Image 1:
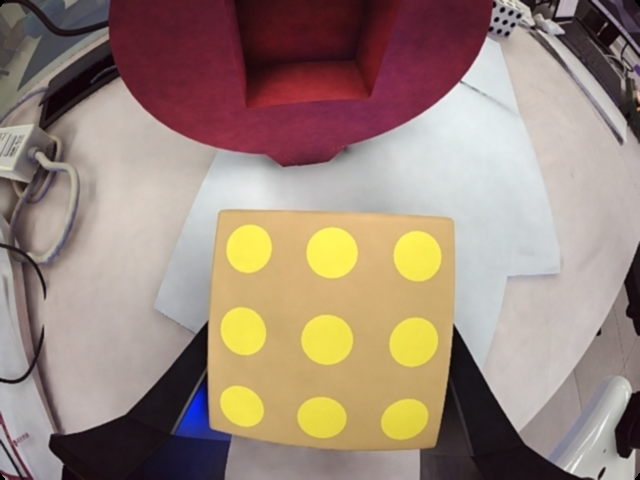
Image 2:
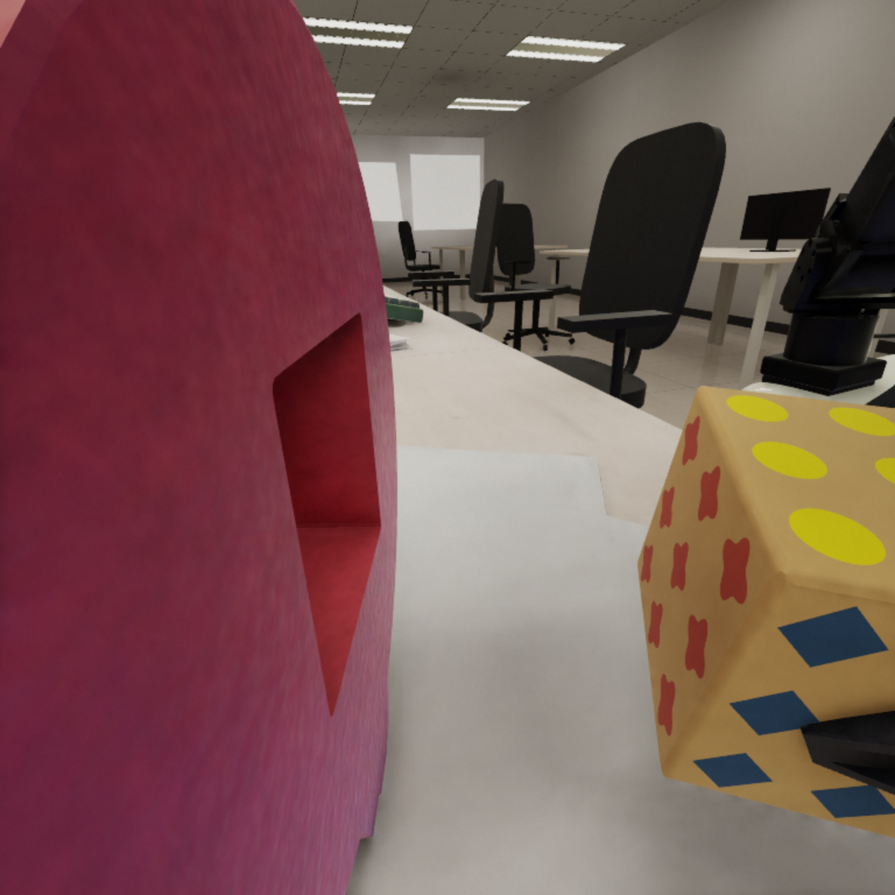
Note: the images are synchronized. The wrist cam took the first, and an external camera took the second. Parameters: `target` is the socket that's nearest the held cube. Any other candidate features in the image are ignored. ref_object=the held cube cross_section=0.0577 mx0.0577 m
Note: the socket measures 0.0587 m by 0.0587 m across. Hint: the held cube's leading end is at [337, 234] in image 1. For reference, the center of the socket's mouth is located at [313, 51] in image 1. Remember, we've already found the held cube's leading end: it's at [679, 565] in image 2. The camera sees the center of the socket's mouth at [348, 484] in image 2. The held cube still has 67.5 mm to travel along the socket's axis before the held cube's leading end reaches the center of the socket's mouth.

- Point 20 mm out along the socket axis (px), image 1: [322, 84]
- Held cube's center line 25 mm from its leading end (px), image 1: [333, 311]
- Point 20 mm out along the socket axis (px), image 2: [449, 482]
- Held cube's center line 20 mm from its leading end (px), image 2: [785, 585]
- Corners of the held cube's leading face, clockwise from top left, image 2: [696, 382], [780, 573], [659, 779], [635, 562]
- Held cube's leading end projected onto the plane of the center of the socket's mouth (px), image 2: [356, 569]
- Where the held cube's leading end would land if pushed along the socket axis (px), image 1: [307, 86]
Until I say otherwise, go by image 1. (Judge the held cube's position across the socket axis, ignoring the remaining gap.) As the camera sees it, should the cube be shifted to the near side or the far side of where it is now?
the near side
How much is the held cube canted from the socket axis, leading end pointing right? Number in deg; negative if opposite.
13
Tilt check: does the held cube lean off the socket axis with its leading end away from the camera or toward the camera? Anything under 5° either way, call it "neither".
neither
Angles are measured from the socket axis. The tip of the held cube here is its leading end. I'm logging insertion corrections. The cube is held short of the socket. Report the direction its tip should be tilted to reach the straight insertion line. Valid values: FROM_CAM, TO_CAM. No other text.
FROM_CAM
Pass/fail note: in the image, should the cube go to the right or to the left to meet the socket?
To the right
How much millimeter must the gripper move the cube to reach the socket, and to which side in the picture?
5.8 mm to the right
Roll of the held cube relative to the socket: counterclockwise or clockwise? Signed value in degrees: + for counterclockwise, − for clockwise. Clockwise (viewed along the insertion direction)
9
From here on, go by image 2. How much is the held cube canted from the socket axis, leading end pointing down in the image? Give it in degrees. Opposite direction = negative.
-11
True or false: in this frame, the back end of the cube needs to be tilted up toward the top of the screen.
True
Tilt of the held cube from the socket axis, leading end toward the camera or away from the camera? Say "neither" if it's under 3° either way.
Away
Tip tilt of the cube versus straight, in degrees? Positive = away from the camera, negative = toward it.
+8°
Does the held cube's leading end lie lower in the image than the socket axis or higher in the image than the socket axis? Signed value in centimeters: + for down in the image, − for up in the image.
1.73
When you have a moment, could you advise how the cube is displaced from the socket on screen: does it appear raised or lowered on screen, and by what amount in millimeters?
Lowered, 17.3 mm
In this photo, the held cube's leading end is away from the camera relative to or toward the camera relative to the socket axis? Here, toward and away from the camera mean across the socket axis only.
Away
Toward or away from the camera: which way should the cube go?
Toward the camera
